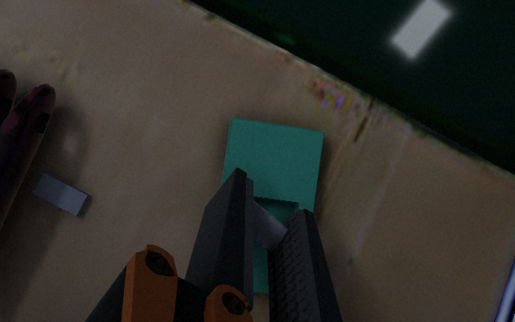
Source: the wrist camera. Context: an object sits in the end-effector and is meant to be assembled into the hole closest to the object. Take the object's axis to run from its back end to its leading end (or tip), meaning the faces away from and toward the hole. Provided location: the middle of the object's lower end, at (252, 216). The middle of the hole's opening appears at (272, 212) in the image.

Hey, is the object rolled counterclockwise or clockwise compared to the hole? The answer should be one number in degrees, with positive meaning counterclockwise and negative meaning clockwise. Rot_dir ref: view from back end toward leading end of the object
-31
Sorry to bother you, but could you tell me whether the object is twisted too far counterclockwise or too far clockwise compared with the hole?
Clockwise
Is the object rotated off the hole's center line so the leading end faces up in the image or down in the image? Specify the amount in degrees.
up, 10°
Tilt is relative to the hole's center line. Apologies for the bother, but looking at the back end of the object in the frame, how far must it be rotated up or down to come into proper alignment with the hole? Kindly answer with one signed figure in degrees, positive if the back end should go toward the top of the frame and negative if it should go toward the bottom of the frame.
+10°
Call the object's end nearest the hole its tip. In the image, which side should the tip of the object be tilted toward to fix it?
Right
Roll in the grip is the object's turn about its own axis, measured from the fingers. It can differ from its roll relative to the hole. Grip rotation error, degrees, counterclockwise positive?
-7°
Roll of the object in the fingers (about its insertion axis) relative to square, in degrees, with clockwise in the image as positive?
7°
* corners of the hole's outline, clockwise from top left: (249, 195), (299, 202), (295, 228), (245, 221)
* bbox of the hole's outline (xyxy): [245, 195, 299, 228]
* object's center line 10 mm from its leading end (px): (258, 223)
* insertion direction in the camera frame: [-0.10, 0.02, 0.99]
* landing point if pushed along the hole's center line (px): (247, 212)
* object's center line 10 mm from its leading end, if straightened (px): (255, 219)
